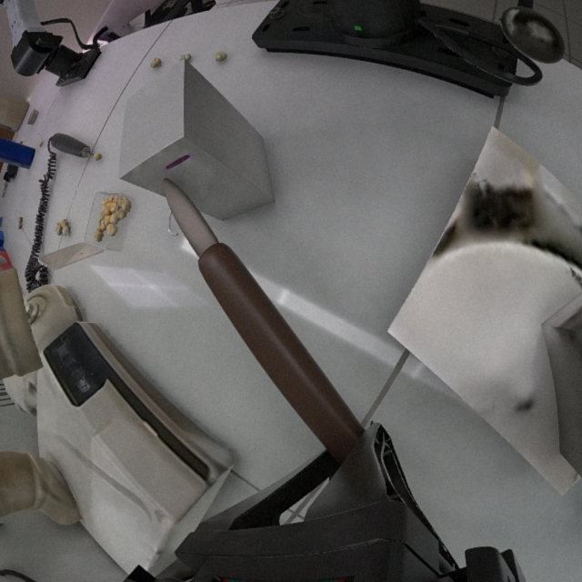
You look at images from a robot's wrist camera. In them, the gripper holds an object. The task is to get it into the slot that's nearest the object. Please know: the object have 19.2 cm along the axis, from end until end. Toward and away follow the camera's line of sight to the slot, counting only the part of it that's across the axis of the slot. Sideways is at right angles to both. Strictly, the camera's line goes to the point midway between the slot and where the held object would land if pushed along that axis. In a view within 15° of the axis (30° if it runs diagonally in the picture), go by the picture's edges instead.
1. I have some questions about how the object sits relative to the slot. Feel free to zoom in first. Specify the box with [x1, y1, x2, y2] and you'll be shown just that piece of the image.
[110, 140, 240, 270]
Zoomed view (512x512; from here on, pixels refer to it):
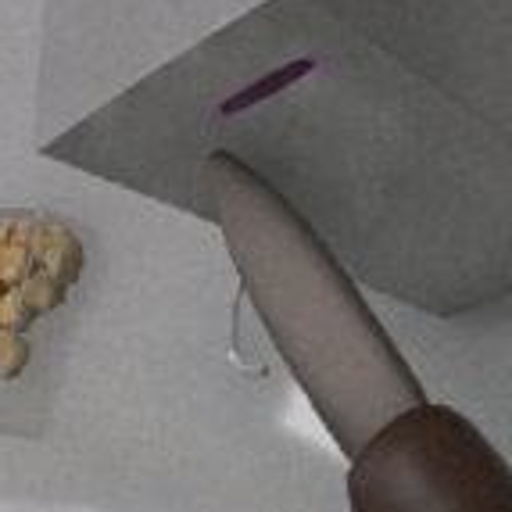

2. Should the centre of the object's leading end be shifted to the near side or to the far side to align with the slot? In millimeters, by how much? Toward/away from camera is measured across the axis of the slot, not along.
Near side, 10 mm

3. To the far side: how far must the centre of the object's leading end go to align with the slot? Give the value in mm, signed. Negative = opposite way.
-10
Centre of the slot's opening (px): [265, 86]
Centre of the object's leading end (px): [212, 155]
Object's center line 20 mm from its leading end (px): [289, 278]
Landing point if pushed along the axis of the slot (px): [212, 136]
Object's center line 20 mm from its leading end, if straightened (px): [219, 308]
